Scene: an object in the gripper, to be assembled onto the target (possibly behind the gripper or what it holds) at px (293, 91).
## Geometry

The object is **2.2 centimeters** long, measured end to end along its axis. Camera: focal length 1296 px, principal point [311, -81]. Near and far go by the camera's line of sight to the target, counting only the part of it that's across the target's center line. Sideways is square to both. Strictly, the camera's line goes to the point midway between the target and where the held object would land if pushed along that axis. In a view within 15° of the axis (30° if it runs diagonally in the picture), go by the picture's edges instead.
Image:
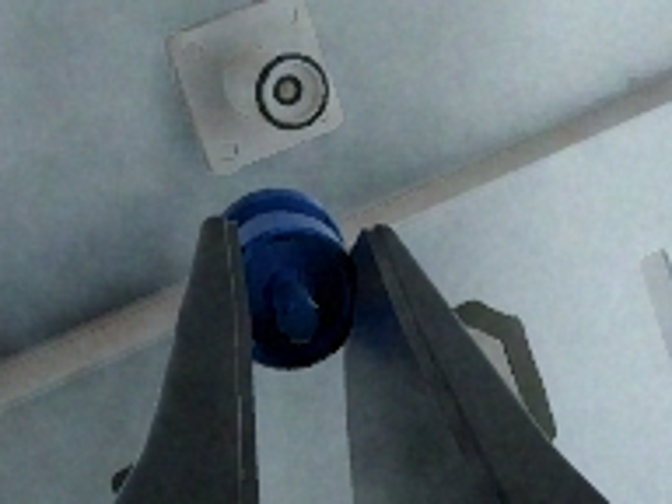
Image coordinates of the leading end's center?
[274, 257]
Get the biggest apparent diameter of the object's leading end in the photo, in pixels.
143 px
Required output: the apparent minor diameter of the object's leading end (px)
137 px
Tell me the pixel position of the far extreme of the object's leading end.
[335, 288]
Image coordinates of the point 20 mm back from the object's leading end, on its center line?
[297, 315]
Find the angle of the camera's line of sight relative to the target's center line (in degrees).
17°
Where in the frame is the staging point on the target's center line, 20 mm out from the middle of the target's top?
[354, 108]
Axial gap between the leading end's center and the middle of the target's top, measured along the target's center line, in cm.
0.38 cm
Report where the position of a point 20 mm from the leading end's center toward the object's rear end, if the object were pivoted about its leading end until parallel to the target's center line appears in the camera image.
[334, 301]
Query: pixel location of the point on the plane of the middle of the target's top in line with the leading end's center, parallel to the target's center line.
[264, 249]
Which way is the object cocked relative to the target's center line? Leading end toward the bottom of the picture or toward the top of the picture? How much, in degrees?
Up, 7°
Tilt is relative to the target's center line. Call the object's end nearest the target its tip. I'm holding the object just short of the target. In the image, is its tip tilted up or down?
Up
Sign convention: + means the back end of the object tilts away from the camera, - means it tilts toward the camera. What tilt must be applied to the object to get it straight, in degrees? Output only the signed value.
+7
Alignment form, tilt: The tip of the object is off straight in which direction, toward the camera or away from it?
The tip is off straight by 7° away from the camera.
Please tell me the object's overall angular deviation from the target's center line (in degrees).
10°
